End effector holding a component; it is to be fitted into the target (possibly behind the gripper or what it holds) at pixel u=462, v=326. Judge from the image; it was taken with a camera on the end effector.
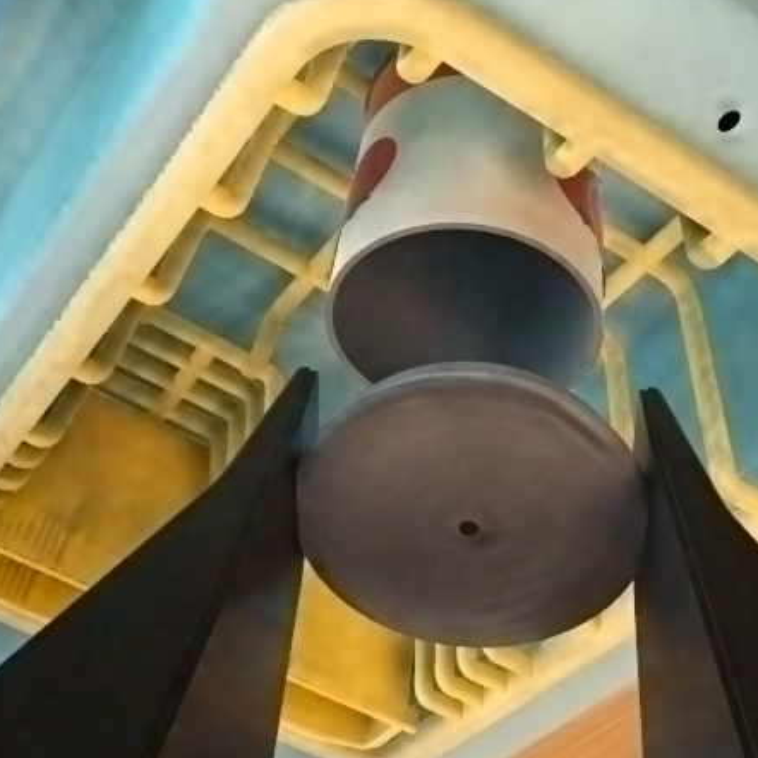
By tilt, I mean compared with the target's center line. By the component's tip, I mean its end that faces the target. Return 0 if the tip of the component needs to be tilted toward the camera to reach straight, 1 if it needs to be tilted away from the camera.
0

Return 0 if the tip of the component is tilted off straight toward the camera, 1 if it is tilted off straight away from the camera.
1

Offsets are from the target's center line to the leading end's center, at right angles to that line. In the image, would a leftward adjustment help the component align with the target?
Yes

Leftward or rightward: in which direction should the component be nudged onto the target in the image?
Leftward

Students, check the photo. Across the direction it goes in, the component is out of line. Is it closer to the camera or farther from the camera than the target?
Closer

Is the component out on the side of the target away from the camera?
No

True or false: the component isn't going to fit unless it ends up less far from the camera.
False
